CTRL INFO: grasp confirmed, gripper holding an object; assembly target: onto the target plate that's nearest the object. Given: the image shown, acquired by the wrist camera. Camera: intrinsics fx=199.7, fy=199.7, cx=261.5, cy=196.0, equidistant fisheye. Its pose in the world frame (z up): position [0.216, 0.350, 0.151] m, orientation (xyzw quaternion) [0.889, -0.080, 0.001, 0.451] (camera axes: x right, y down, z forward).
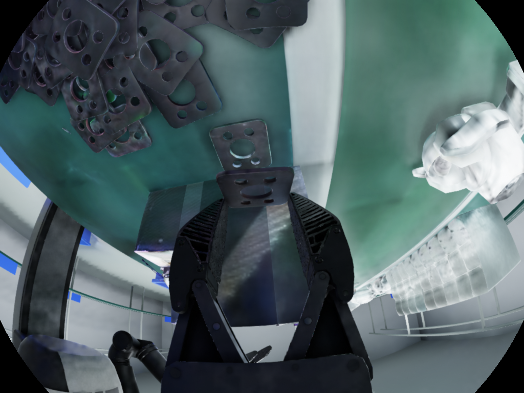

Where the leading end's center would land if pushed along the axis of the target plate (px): x=253, y=144
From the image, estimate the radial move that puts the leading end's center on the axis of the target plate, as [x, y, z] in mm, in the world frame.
[-10.9, -4.0, 0.0]
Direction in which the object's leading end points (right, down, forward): [-0.07, -0.91, 0.40]
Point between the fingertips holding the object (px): x=257, y=195
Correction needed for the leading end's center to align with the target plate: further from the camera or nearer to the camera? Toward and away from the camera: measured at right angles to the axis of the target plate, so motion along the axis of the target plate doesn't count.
Further
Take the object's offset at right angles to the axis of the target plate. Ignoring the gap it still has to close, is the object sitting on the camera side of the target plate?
Yes
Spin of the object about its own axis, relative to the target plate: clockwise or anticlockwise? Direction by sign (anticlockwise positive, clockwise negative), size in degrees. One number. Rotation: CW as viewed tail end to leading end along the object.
-7
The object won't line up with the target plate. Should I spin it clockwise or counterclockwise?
Spin it 7° counterclockwise.
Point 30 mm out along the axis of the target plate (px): x=242, y=171
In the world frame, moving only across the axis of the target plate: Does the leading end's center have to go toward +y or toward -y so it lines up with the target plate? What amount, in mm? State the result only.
4.0 mm -y
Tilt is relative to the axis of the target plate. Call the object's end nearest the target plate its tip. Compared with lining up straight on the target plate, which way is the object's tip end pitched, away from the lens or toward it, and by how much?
Toward the lens, 13°
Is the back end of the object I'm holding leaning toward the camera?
No.
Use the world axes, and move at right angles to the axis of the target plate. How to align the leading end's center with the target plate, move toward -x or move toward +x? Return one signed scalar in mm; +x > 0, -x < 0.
-10.9
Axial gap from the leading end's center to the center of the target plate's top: 54.0 mm
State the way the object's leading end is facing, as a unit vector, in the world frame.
[0.03, 0.22, -0.98]
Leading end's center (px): x=256, y=189
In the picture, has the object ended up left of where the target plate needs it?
No
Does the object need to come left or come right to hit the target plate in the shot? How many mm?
Left, 10.1 mm
